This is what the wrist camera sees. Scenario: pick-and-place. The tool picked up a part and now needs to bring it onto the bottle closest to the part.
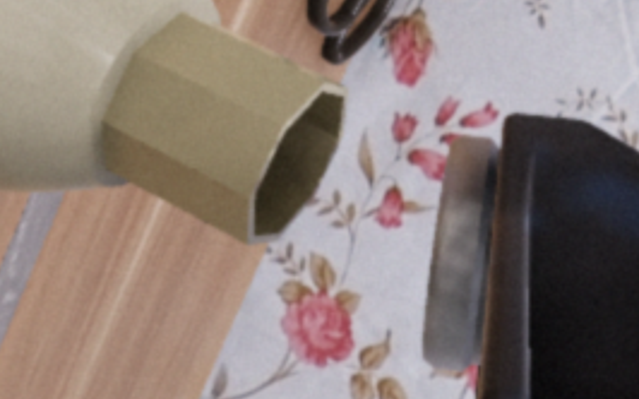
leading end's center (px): (438, 248)
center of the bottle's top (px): (299, 164)
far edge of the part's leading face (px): (442, 255)
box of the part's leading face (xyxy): [420, 134, 453, 365]
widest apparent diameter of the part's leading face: 233 px
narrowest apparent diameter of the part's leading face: 12 px
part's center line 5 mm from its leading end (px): (472, 252)
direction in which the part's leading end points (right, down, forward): [-0.99, -0.12, 0.02]
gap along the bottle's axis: 24 mm
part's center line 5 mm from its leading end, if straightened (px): (468, 263)
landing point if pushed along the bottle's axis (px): (294, 174)

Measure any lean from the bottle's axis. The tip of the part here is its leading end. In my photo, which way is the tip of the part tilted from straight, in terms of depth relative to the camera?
Toward the camera

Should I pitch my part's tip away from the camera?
Yes.

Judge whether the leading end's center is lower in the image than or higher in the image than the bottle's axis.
lower

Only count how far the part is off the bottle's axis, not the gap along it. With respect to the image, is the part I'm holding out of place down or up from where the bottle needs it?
down

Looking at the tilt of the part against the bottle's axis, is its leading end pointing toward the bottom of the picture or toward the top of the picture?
down

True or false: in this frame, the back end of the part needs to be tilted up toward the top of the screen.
False
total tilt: 21°
